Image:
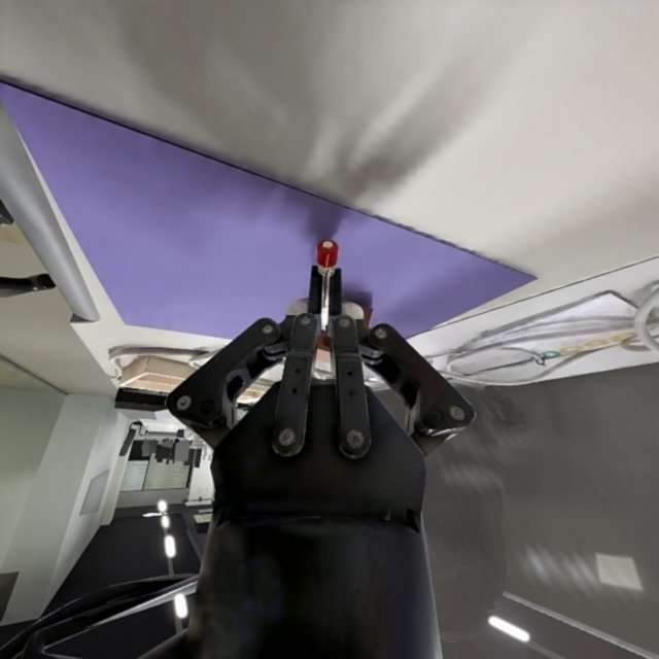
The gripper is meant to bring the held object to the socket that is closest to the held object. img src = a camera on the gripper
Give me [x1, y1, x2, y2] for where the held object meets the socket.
[260, 270, 370, 380]
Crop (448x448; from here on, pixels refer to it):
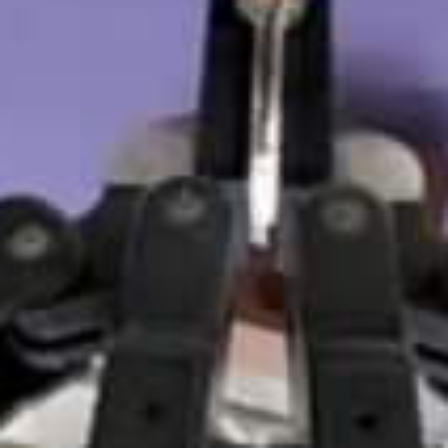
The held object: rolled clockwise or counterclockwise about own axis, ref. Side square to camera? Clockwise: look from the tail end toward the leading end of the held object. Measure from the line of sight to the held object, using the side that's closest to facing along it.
Clockwise
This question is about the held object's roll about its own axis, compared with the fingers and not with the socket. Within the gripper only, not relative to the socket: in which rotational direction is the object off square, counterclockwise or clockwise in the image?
Clockwise
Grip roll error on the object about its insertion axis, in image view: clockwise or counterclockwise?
clockwise
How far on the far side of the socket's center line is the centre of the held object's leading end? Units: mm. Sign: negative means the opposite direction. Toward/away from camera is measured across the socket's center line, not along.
0.5
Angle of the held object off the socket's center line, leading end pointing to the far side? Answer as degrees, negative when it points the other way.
-9
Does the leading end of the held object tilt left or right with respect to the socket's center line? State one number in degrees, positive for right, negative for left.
-9
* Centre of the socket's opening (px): x=277, y=289
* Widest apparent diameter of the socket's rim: 49 px
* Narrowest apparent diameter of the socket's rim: 46 px
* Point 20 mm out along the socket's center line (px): x=269, y=254
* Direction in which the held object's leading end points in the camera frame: [-0.05, 0.55, 0.83]
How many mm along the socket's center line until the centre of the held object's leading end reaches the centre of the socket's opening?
Can't tell exactly from this far: roughly 14 to 39 mm. A closer look would settle it.
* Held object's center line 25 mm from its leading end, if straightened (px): x=244, y=183
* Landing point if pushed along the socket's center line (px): x=269, y=289
